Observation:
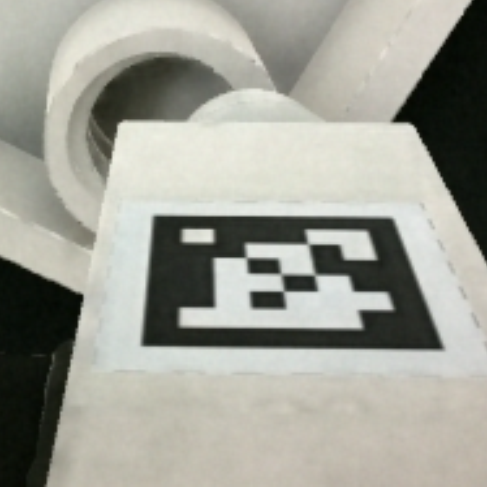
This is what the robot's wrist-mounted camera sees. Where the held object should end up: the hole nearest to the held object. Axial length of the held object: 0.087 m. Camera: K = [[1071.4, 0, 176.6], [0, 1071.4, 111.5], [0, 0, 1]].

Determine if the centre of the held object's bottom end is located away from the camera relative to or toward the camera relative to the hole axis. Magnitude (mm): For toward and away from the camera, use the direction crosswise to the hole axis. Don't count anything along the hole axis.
4 mm away
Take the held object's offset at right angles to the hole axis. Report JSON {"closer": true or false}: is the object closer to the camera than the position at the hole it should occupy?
{"closer": false}
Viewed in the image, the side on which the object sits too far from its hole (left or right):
Right
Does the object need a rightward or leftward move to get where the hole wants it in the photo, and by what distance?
Leftward, 11 mm
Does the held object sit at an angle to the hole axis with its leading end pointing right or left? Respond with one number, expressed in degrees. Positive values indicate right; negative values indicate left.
6
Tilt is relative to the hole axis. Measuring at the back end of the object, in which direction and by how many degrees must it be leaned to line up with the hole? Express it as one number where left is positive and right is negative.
-6°
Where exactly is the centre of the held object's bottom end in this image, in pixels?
[250, 159]
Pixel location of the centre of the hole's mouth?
[160, 138]
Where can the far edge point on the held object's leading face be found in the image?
[269, 227]
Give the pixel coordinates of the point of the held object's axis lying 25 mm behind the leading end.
[261, 250]
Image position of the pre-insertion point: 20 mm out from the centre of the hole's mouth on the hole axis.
[171, 199]
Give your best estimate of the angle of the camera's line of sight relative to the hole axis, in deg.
21
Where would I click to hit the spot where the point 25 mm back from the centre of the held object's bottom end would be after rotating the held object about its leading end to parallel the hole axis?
[284, 246]
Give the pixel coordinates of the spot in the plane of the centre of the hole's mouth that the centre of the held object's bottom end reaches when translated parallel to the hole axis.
[245, 145]
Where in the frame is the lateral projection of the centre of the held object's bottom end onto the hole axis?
[162, 152]
